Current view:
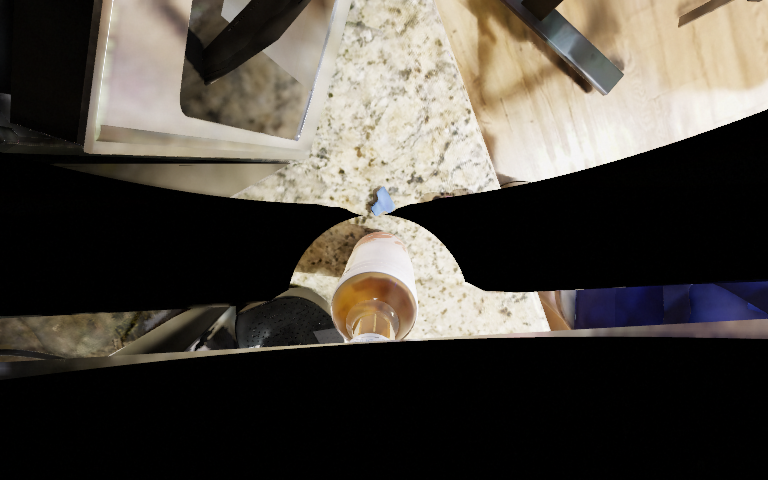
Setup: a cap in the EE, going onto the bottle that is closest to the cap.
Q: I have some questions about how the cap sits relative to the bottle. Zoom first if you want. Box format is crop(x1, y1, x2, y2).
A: crop(310, 290, 430, 410)
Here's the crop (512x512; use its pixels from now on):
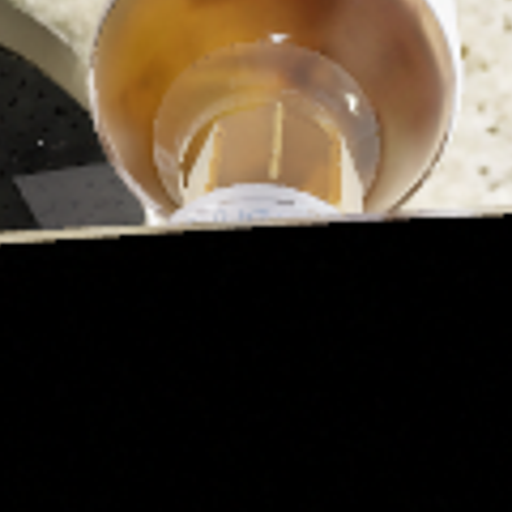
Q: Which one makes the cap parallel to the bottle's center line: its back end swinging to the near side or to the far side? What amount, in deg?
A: Near side, 2 degrees
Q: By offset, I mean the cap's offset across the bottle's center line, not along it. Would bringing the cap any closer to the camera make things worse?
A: Yes
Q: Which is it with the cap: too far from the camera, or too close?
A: Too close to the camera, 5 mm.
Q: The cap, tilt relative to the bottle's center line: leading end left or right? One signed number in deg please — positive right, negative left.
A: 1
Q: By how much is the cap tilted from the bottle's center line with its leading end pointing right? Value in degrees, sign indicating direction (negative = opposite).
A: 1
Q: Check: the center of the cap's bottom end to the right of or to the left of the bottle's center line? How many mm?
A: Left, 1 mm
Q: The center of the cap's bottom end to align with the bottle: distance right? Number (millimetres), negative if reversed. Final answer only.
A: 1
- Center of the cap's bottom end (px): (262, 292)
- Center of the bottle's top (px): (269, 259)
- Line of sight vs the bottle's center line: 31 degrees
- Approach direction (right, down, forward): [0.02, -0.22, 0.98]
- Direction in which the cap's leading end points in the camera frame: [0.03, -0.26, 0.97]
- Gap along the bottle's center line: 16 mm
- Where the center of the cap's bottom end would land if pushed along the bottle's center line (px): (268, 228)
